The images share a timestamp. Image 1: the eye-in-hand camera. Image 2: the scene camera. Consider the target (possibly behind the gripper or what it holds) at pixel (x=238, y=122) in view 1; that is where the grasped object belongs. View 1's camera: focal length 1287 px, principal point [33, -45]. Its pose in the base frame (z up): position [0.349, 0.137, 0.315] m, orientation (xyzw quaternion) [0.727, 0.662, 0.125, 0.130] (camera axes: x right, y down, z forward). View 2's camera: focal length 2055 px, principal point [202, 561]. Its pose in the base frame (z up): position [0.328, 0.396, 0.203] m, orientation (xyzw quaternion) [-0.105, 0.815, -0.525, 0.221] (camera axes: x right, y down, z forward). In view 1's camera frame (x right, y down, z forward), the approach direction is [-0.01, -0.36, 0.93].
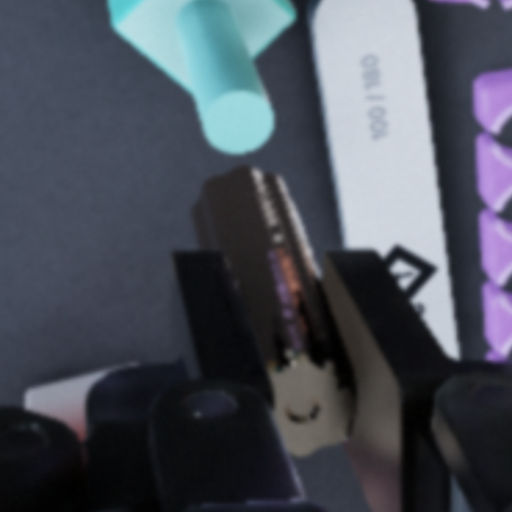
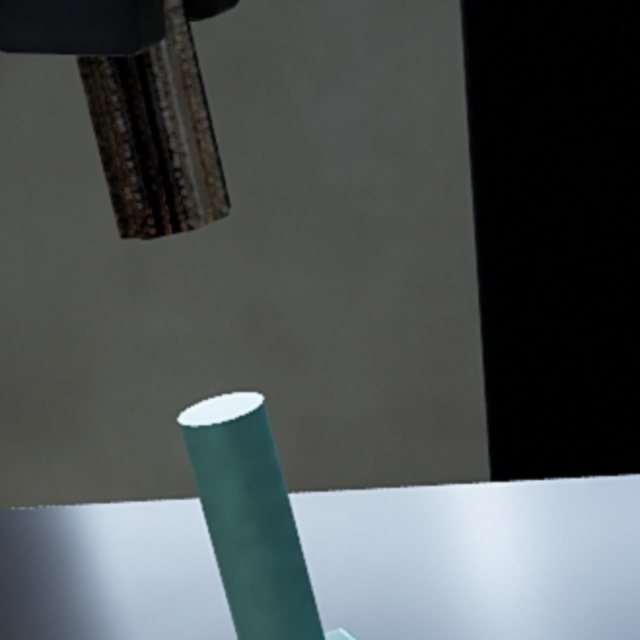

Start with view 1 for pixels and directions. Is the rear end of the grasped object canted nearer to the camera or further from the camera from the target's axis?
nearer
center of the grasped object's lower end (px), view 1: [242, 211]
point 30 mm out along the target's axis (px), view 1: [271, 220]
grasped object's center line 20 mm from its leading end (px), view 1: [265, 287]
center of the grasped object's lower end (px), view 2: [175, 222]
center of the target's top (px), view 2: [220, 408]
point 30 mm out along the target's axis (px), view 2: [163, 191]
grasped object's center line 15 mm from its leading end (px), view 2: [149, 108]
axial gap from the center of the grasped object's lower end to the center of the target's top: 25.0 mm
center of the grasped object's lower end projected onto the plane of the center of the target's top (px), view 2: [222, 400]
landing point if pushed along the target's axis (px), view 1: [218, 130]
